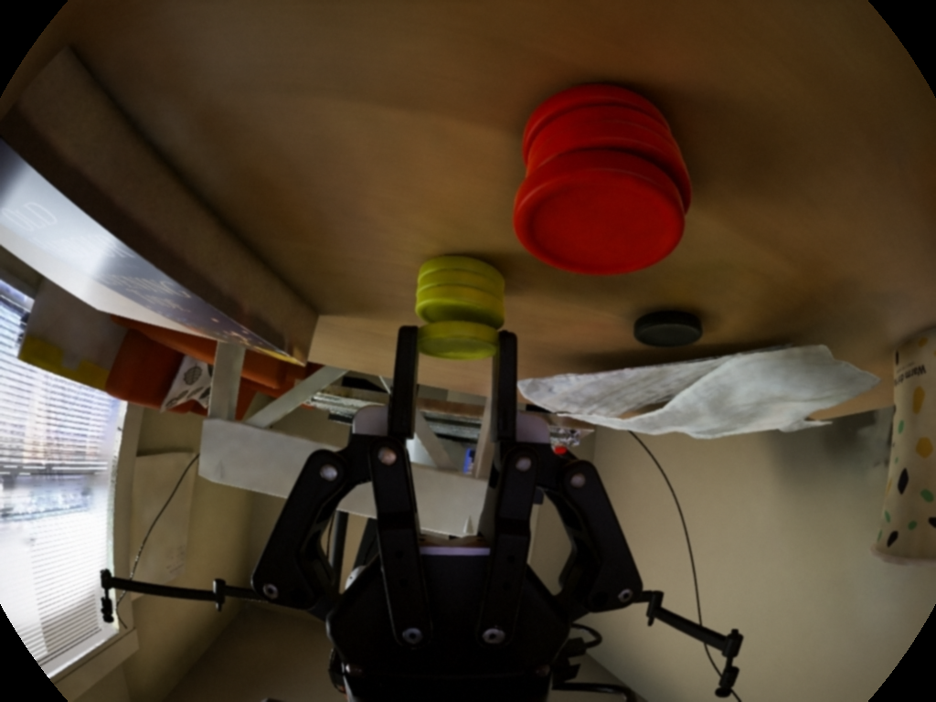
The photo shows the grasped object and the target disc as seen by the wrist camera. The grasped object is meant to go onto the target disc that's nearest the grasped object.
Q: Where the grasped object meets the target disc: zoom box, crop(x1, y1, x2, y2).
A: crop(370, 250, 540, 420)
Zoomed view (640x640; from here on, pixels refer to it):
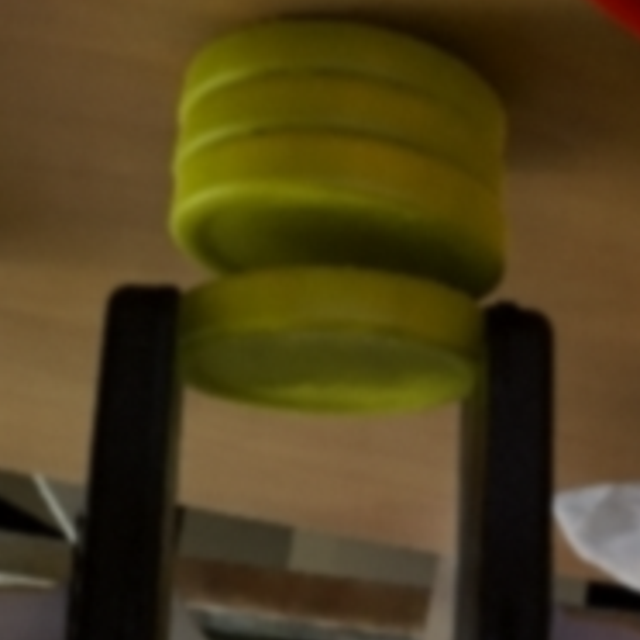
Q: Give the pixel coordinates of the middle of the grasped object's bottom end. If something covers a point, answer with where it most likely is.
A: (330, 320)
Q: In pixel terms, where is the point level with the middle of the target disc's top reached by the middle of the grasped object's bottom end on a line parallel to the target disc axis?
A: (336, 282)
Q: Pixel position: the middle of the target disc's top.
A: (335, 260)
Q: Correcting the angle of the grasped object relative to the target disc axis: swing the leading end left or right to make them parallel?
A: right
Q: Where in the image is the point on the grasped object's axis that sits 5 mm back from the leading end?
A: (328, 370)
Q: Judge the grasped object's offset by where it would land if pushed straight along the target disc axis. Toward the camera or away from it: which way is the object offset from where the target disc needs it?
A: Away
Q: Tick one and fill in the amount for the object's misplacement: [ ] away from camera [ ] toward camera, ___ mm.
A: Away from camera, 6 mm
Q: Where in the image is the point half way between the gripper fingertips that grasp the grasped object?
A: (330, 326)
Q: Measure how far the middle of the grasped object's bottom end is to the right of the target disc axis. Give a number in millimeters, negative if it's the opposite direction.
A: 0
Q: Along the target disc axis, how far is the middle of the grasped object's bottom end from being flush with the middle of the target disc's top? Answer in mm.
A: 4 mm
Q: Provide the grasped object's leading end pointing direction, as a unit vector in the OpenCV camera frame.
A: [0.03, -0.96, 0.27]
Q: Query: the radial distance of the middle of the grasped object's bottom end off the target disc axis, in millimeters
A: 6 mm
